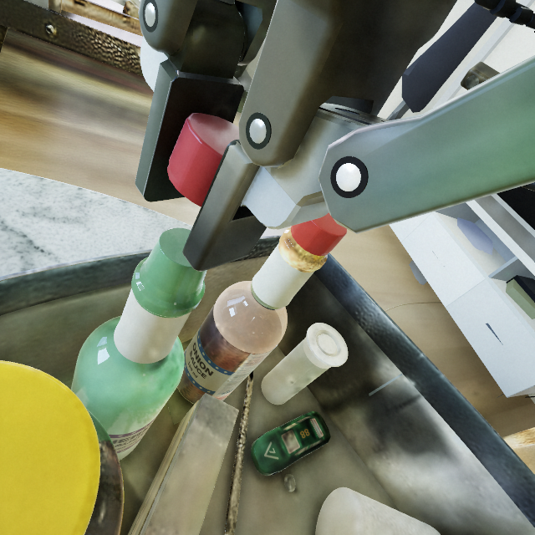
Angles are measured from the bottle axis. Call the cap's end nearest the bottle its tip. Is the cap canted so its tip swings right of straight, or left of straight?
Left
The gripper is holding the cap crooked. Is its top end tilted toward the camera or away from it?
away
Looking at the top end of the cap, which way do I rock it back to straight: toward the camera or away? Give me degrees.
Toward the camera, 2°
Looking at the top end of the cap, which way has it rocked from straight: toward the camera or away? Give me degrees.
Away from the camera, 2°
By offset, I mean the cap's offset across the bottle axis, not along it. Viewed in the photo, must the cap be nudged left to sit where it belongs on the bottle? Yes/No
No
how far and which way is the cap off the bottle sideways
1 mm left
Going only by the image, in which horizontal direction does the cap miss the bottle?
Leftward
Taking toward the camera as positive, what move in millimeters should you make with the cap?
-1 mm
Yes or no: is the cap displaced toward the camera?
Yes
